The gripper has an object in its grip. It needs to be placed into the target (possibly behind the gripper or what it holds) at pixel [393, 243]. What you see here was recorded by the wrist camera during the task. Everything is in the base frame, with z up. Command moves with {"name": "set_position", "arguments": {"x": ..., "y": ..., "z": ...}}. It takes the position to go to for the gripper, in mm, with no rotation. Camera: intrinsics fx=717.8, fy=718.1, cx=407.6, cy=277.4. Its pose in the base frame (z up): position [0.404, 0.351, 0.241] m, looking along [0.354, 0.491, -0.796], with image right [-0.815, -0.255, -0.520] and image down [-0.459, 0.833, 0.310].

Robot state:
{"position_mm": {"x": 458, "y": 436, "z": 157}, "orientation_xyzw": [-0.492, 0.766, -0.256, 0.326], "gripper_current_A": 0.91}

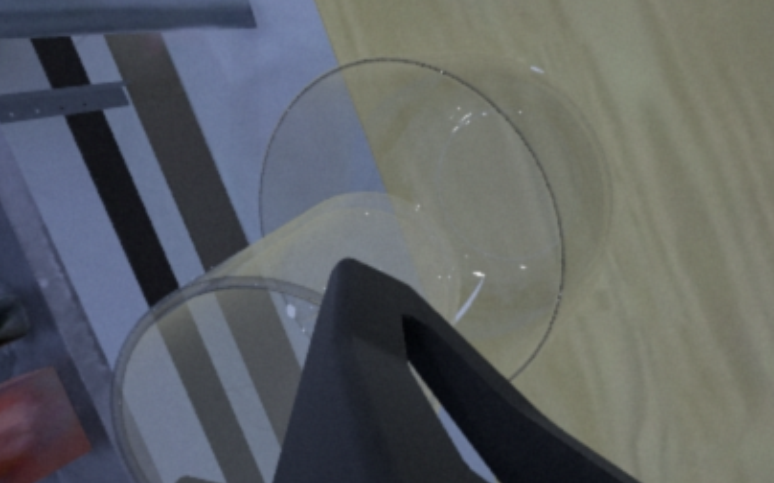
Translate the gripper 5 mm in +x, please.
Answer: {"name": "set_position", "arguments": {"x": 463, "y": 436, "z": 157}}
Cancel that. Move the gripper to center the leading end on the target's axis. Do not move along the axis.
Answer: {"name": "set_position", "arguments": {"x": 464, "y": 434, "z": 157}}
